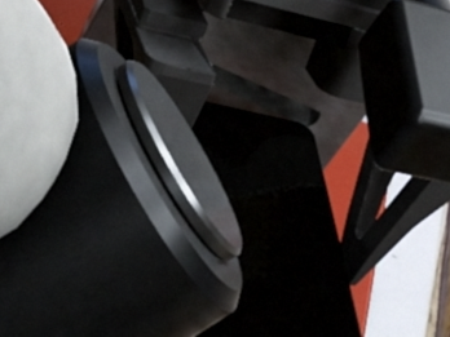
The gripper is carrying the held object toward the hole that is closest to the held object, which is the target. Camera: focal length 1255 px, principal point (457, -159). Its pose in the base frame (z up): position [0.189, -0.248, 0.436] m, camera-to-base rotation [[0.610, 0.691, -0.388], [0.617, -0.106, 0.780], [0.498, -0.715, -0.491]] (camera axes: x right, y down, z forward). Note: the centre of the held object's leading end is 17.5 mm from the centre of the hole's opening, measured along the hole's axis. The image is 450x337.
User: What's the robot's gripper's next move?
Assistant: Tilt the held object's back end 17 deg left and 6 deg farther from the camera, pivoting on its leading end. Shift the held object 2.0 mm farther from the camera. Then slide it straight in.
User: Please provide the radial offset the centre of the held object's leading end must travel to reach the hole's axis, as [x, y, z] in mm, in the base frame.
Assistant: [0.1, 0.1, -2.0]
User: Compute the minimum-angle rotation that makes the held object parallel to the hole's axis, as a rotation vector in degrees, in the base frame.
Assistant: [7, 6, -15]
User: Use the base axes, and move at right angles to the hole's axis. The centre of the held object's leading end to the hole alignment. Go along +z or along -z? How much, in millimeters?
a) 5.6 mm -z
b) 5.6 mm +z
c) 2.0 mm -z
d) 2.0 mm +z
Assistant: c
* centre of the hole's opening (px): (224, 79)
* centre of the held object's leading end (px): (216, 109)
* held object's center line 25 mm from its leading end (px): (223, 157)
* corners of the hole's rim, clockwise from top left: (132, 28), (323, 113), (311, 128), (123, 45)
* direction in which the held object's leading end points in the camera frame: [-0.26, -0.51, 0.82]
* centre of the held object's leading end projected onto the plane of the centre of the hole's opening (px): (226, 76)
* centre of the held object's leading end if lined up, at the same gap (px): (214, 112)
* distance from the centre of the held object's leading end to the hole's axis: 2.0 mm
